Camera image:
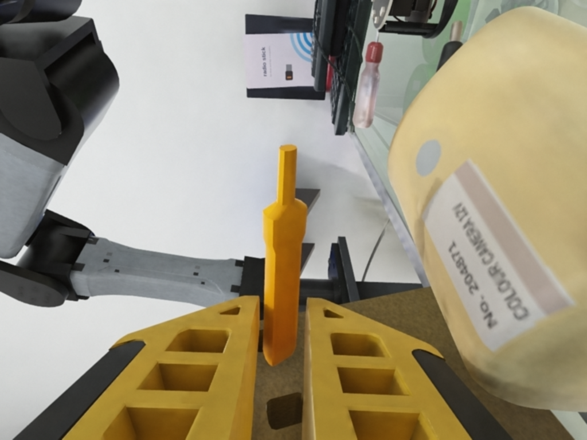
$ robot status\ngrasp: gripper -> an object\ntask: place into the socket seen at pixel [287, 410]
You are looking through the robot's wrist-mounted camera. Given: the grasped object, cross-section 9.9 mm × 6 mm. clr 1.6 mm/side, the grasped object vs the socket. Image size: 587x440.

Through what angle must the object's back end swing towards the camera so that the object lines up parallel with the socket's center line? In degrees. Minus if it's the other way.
0
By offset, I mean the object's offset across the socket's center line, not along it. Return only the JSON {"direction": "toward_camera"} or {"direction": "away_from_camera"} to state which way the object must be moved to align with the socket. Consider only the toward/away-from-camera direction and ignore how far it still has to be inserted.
{"direction": "toward_camera"}
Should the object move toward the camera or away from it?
toward
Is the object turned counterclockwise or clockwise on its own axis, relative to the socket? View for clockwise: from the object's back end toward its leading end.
counterclockwise
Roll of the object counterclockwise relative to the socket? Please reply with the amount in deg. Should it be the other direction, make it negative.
21
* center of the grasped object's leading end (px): (279, 354)
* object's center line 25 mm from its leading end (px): (281, 301)
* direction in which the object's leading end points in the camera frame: [-0.05, 0.80, 0.60]
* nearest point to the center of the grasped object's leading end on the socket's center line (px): (289, 384)
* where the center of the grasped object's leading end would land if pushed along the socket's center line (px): (278, 380)
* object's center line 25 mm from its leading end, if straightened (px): (281, 302)
